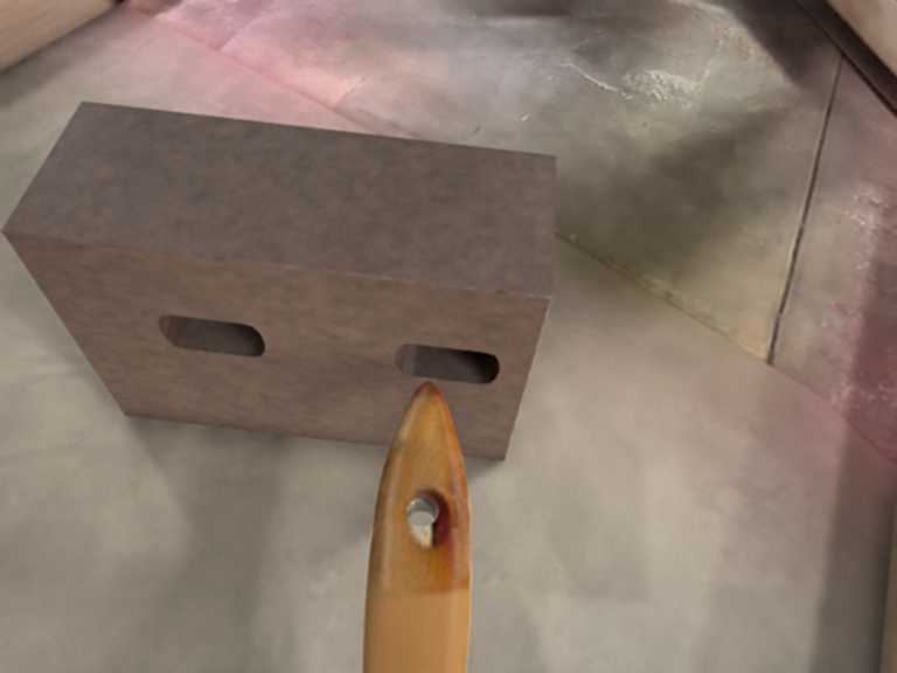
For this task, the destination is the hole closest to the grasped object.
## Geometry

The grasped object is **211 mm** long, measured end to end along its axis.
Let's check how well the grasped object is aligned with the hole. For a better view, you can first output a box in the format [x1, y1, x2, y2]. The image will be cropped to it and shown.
[150, 263, 560, 673]
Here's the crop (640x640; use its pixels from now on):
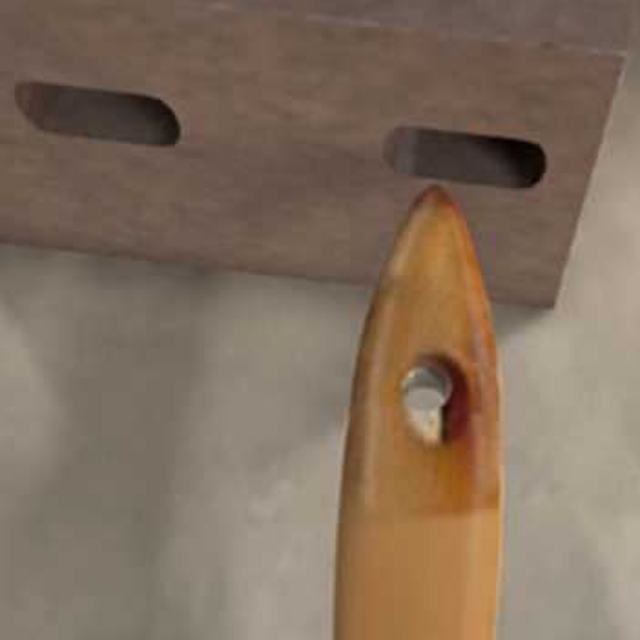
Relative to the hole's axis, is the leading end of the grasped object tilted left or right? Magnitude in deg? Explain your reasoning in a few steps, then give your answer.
Leading end at (435,188)
50 mm back along its center line: (418,541)
If it were straight, that would be at (386,538)
The difference has a component of 31.4 px right
At about 8.16 px/mm, that's 31.4 / 8.16 = 3.8 mm
Its rear end leans asin(3.8 / 50) = 4° that way, so its leading end points left
Answer: 4° left
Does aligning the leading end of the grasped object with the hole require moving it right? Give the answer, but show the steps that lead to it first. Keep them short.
Leading end at (435,188), hole at (464,158)
Gap along the axis ≈ 7.2 mm
Pushed straight in, it lands at (441,148)
Its miss has a component of 24.6 px left
Scale that way ≈ 6.57 px/mm
Offset = 24.6 / 6.57 = 3.7 mm
Answer: yes
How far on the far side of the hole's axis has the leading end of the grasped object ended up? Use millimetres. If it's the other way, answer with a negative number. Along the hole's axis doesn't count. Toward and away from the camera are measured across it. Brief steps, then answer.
Leading end at (435,188), hole at (464,158)
Gap along the axis ≈ 7.2 mm
Pushed straight in, it lands at (441,148)
Its miss has a component of 7.8 px to the near side
Scale that way ≈ 3.53 px/mm
Offset = 7.8 / 3.53 = 2.2 mm
Answer: -2.2
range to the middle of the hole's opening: 17.1 cm
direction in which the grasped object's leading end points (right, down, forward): [0.03, -0.83, 0.56]
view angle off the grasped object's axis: 60°
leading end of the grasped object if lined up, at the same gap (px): (459,199)
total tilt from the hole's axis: 4°
